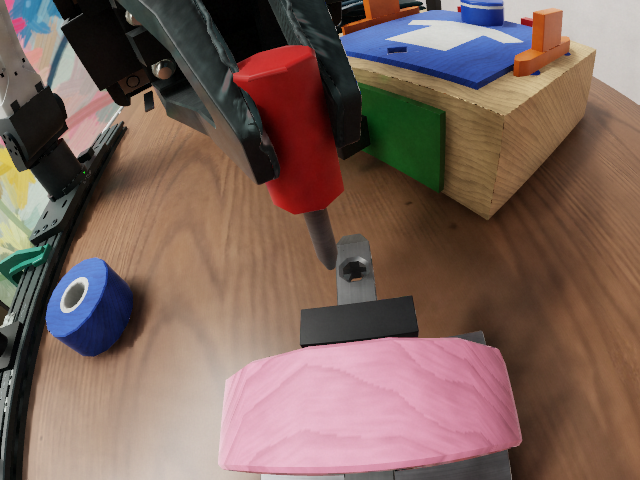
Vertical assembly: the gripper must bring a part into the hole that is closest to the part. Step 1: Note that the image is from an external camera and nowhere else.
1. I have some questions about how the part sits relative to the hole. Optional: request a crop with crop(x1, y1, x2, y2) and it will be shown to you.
crop(280, 200, 420, 340)
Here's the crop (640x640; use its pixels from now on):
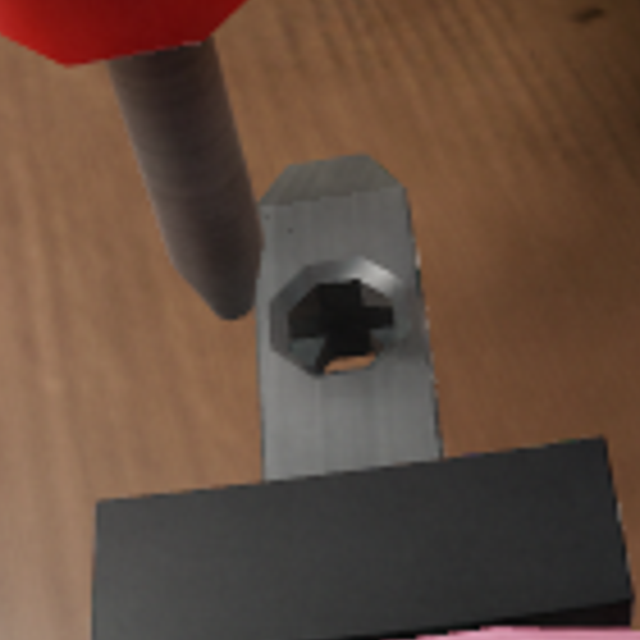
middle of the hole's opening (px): (338,316)
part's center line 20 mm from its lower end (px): (164,67)
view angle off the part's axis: 38.4°
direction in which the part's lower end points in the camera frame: [0.20, 0.66, 0.73]
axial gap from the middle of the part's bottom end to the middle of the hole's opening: 6.5 mm
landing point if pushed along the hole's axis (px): (253,365)
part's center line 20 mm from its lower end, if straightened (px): (157,72)
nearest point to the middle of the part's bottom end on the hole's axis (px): (324,254)
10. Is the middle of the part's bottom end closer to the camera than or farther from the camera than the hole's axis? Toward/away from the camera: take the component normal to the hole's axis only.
closer
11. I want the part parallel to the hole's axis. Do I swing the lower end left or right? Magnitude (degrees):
right, 1.1°
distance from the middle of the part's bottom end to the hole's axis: 6.4 mm
